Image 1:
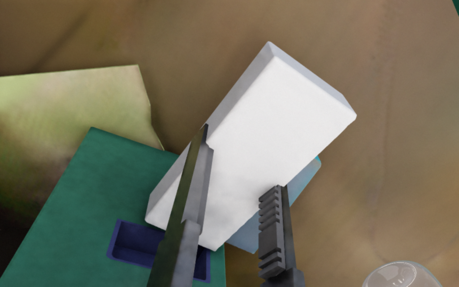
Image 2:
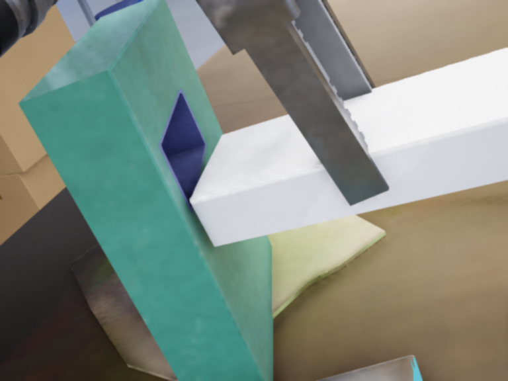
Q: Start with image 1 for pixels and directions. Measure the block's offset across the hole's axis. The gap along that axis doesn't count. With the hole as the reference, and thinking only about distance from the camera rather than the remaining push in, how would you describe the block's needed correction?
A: Closer to the camera

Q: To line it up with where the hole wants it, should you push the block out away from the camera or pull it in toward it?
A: Pull in

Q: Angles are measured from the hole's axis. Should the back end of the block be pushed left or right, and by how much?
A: Left, 10°

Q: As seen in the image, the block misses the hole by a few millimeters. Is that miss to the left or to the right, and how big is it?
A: To the right, 2.4 mm
